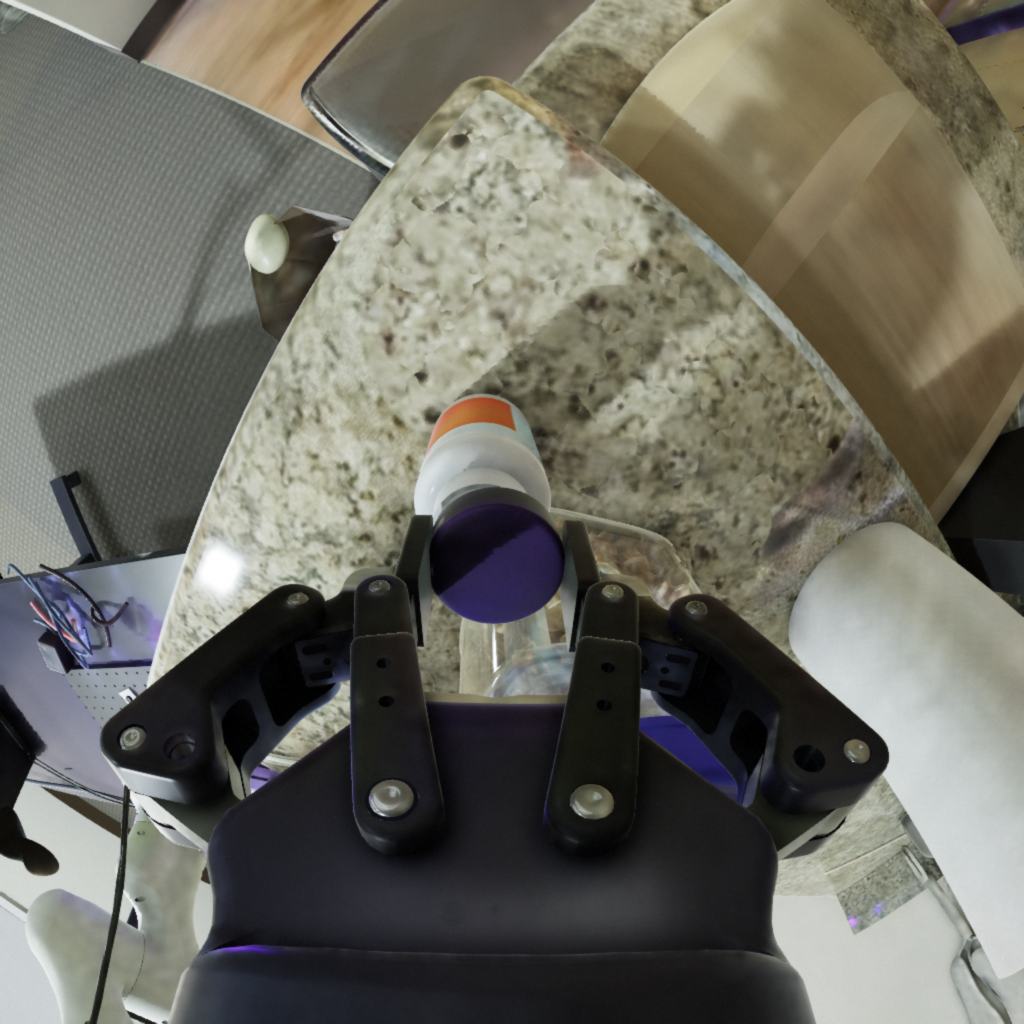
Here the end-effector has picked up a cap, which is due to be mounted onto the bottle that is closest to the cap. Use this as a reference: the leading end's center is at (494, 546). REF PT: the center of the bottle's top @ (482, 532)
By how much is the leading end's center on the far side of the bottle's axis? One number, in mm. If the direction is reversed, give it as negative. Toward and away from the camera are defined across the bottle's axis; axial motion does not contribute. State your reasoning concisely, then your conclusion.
Leading end at (494, 546), bottle at (482, 532)
Gap along the axis ≈ 9.3 mm
Pushed straight on, it lands at (494, 532)
Its miss has a component of 0.3 px further from the camera
Scale that way ≈ 2.74 px/mm
Offset = 0.3 / 2.74 = 0.1 mm
=> 0.1
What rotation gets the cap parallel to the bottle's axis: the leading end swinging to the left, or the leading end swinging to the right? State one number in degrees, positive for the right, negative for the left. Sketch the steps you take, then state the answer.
Leading end at (494, 546)
10 mm back along its center line: (496, 562)
If it were straight, that would be at (495, 562)
The difference has a component of 0.5 px to the right
At about 3.42 px/mm, that's 0.5 / 3.42 = 0.1 mm
Its rear end leans asin(0.1 / 10) = 1° that way, so its leading end points to the left
=> 1
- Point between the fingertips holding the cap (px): (497, 544)
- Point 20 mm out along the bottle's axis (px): (483, 563)
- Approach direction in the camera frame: [-0.05, -0.42, 0.91]
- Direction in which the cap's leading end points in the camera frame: [-0.07, -0.42, 0.91]
